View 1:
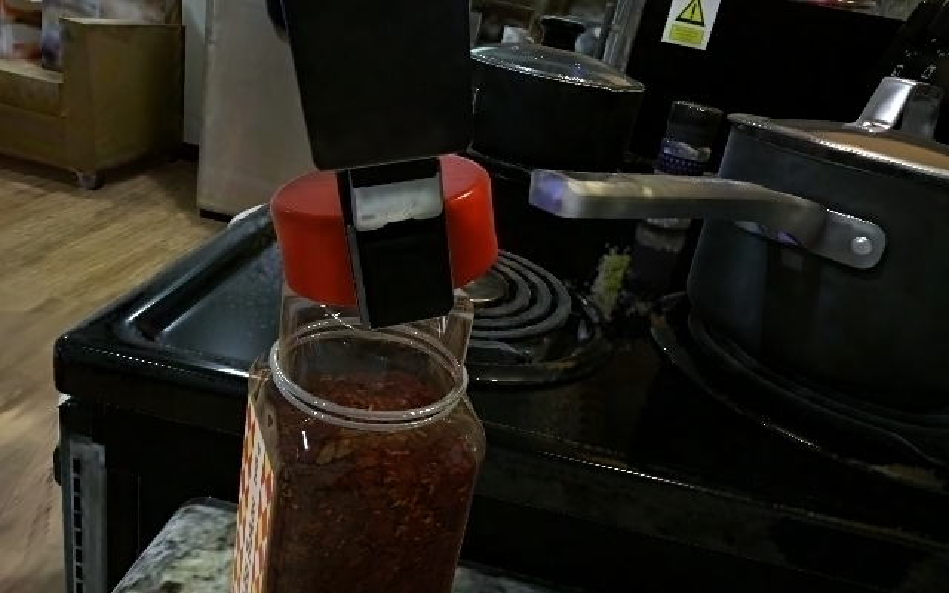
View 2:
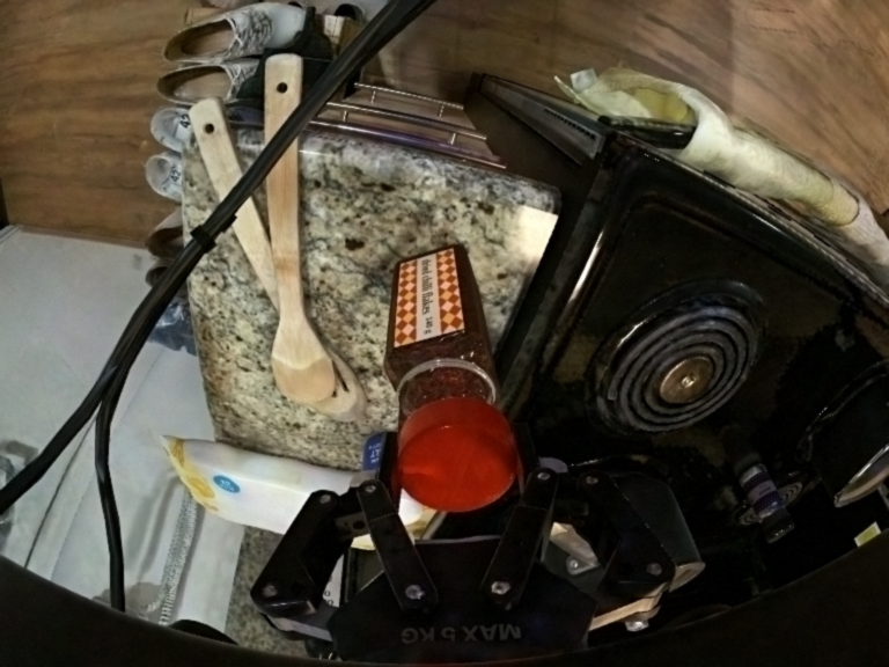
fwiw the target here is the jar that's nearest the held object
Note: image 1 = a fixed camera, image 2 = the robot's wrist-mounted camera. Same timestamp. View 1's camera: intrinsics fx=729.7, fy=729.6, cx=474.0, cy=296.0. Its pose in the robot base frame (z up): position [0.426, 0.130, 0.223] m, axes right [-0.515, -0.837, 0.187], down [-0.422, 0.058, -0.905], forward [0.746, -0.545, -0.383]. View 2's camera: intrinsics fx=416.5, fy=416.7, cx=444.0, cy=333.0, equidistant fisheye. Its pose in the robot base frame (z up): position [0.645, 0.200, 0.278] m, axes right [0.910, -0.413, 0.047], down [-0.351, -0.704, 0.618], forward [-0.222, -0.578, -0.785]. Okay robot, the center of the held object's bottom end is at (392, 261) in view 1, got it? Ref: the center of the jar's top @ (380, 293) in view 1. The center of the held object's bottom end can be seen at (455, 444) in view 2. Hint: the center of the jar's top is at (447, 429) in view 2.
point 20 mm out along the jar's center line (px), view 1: (391, 222)
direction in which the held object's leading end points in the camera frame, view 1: [0.09, 0.89, 0.44]
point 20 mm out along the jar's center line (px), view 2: (450, 461)
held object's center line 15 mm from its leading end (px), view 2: (457, 463)
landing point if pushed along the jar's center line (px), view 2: (454, 431)
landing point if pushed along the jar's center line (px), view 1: (387, 289)
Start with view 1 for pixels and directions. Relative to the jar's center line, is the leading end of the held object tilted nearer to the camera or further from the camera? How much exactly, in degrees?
further, 2.8°
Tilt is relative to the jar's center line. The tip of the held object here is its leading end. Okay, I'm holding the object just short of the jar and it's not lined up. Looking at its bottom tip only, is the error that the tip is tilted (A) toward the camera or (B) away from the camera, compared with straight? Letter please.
B
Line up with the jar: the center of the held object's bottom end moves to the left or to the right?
left
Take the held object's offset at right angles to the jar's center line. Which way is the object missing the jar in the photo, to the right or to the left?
It's missing it to the right.
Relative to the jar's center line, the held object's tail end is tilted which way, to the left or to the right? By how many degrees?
left, 16.0°
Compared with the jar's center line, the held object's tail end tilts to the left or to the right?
left
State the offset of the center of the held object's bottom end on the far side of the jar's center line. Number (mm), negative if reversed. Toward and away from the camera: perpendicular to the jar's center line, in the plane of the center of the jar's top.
4
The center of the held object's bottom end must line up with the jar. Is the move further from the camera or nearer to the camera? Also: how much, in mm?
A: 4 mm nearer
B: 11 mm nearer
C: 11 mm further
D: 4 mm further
A
